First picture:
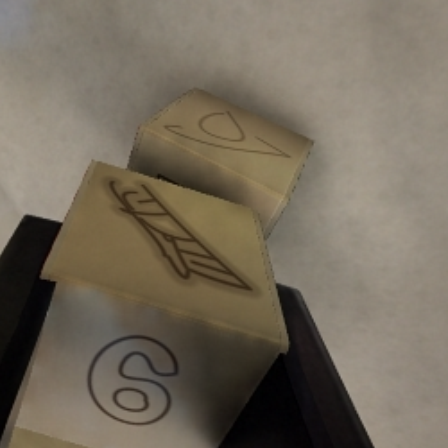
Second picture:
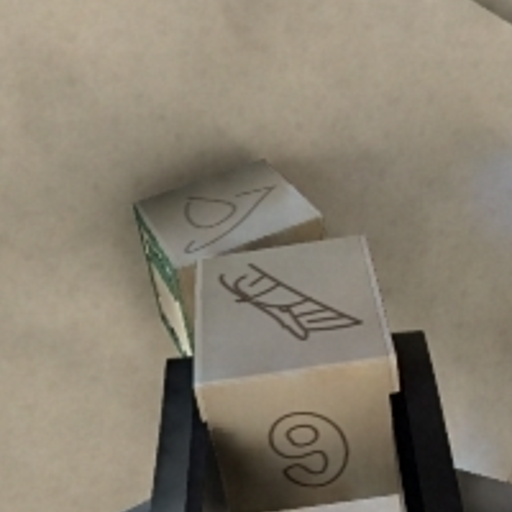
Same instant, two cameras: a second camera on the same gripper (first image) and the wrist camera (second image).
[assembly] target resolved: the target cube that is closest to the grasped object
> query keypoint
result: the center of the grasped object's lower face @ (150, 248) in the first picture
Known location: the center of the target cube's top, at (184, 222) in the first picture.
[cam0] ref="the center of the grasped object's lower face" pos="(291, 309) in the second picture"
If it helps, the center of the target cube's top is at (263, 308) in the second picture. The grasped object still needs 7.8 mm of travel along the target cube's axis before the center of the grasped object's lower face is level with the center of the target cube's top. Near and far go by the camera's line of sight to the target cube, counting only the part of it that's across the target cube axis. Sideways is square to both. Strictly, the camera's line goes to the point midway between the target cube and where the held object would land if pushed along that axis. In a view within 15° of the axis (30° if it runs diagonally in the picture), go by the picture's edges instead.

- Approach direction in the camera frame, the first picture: [0.46, -0.39, 0.79]

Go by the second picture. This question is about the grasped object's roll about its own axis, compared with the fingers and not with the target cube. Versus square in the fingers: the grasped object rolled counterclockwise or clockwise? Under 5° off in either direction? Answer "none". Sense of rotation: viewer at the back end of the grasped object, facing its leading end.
none
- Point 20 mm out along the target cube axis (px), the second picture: (309, 368)
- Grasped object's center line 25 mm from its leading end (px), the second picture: (304, 419)
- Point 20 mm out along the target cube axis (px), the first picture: (136, 284)
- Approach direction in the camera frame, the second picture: [-0.38, -0.28, 0.88]
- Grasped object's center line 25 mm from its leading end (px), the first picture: (135, 360)
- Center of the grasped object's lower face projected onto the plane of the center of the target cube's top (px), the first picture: (167, 227)
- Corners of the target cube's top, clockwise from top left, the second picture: (173, 269), (323, 213), (344, 342), (205, 401)

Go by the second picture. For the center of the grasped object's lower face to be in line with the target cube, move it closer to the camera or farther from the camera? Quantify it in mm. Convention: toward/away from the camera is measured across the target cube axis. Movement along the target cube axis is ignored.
Farther, 2.0 mm

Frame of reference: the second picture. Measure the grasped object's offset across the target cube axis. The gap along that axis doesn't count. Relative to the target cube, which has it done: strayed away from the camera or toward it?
toward
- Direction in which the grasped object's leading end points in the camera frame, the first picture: [0.11, -0.45, 0.89]
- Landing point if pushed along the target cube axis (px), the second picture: (274, 288)
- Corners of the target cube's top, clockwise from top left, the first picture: (138, 124), (289, 200), (225, 311), (104, 238)

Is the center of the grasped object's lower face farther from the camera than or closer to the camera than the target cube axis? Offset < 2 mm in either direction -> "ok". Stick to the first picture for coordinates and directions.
Farther

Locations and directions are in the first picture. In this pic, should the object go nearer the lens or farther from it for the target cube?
Nearer
